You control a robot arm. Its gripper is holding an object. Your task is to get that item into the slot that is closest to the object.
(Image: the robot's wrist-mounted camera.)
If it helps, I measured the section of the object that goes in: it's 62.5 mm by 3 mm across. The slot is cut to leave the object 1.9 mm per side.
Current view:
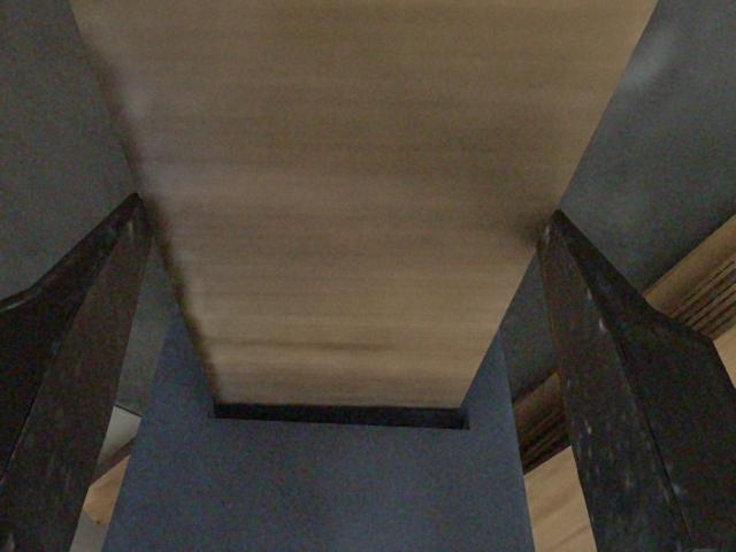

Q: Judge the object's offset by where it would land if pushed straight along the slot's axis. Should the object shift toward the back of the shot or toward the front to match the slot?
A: Toward the front
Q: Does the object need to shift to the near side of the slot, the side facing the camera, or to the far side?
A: near
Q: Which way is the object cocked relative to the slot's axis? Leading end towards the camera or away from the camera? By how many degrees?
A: 15° away
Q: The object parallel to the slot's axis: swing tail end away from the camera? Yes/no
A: Yes
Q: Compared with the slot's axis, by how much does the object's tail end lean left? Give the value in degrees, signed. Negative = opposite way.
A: -1
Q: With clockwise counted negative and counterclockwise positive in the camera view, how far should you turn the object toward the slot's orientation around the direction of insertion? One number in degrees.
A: -2°
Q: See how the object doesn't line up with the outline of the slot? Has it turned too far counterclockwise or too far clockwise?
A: counterclockwise
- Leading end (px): (336, 402)
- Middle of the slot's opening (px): (339, 412)
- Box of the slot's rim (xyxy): [206, 395, 470, 430]
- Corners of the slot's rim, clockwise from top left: (211, 395), (467, 407), (470, 430), (206, 417)
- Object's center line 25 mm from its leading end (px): (340, 362)
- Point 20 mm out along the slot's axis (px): (342, 362)
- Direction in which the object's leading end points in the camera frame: [-0.07, 0.52, 0.85]
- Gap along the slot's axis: 1.3 mm
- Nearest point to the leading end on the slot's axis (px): (339, 409)
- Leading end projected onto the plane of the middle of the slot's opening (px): (336, 405)
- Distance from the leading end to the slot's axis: 2.3 mm
